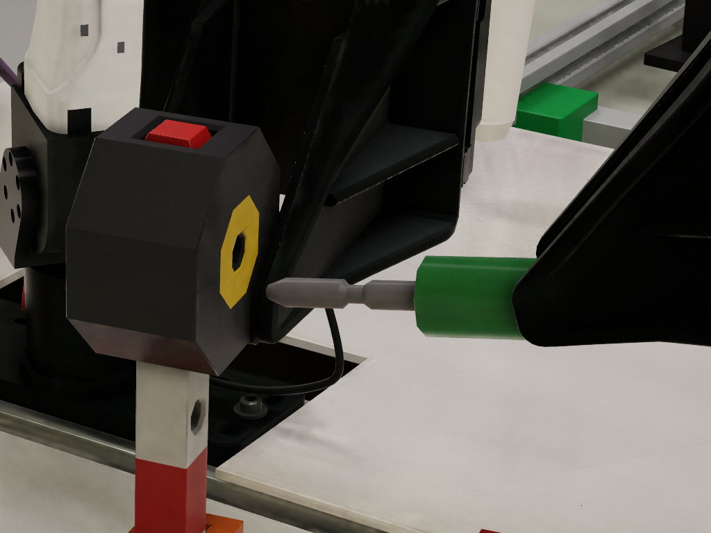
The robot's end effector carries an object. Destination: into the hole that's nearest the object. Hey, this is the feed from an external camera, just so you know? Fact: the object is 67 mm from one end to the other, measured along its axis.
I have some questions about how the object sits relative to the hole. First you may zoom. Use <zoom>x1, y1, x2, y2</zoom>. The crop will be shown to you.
<zoom>210, 170, 430, 390</zoom>
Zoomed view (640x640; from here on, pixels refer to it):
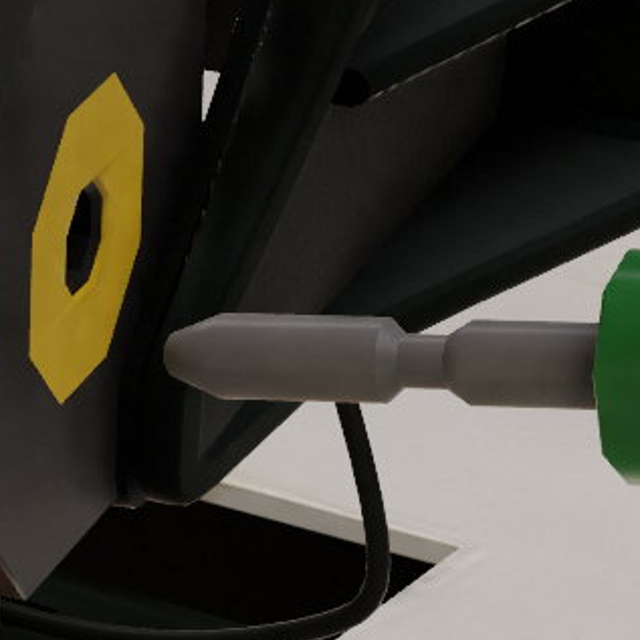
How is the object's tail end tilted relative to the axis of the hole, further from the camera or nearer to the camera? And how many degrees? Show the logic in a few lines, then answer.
If it were straight, the object would be seen about 73° from end-on
It's seen about 70° from end-on
Its tail end leans 73 - 70 = 3° nearer to the camera, so its leading end points further from the camera
Answer: 3° nearer
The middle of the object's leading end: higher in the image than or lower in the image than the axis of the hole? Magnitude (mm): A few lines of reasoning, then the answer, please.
Leading end at (168, 354), hole at (86, 238)
Gap along the axis ≈ 7.7 mm
Pushed straight in, it lands at (66, 335)
Its miss has a component of 99.6 px toward the bottom of the picture
Scale that way ≈ 14.19 px/mm
Offset = 99.6 / 14.19 = 7.0 mm
Answer: 7.0 mm lower
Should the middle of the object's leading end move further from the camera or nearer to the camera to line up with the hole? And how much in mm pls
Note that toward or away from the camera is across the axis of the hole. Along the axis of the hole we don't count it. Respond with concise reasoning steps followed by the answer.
Leading end at (168, 354), hole at (86, 238)
Gap along the axis ≈ 7.7 mm
Pushed straight in, it lands at (66, 335)
Its miss has a component of 2.6 px nearer to the camera
Scale that way ≈ 4.43 px/mm
Offset = 2.6 / 4.43 = 0.6 mm
Answer: 0.6 mm further
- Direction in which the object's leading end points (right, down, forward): [-0.95, -0.02, 0.31]
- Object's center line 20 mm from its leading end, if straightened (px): (440, 402)
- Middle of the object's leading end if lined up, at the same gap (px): (188, 256)
